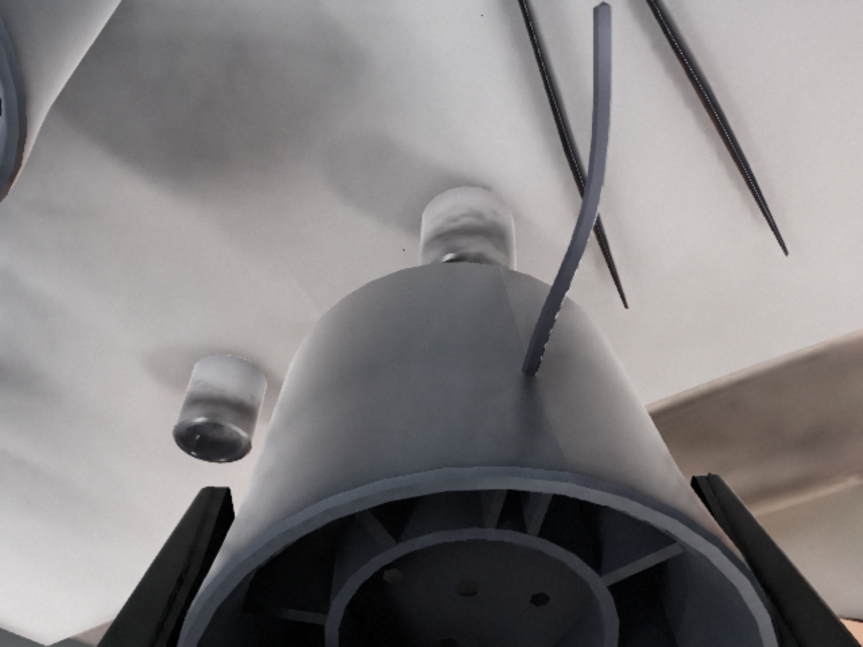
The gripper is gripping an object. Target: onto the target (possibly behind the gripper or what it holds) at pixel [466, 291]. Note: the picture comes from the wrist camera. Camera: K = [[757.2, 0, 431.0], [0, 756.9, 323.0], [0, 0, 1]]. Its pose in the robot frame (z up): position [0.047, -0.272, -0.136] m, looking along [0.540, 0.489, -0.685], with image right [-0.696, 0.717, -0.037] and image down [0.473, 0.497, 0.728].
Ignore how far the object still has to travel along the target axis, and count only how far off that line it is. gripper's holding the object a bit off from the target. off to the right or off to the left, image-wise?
to the left

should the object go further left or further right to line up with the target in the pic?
further right

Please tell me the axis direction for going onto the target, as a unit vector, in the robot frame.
[0.00, 0.00, -1.00]

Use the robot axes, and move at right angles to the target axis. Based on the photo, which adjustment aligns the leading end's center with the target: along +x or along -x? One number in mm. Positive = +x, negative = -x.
-1.6

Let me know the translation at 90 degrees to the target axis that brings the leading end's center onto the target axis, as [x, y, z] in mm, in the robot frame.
[-1.6, 1.0, 0.0]

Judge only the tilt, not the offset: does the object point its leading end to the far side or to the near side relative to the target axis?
far side

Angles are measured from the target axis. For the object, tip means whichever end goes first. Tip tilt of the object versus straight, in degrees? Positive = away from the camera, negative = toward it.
+21°

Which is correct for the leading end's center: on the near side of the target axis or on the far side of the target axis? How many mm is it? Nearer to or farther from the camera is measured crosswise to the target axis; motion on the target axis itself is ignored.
far side, 0.5 mm

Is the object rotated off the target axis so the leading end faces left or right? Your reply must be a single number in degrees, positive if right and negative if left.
-3

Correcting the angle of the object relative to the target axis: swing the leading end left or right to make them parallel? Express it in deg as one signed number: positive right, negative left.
3

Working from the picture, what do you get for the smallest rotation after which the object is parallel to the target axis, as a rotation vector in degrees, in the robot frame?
[-12, 17, 0]
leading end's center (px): (453, 420)
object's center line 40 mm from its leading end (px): (471, 631)
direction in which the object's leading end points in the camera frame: [-0.02, -0.44, 0.90]
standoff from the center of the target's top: 27.7 mm
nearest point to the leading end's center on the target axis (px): (465, 419)
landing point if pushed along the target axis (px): (456, 293)
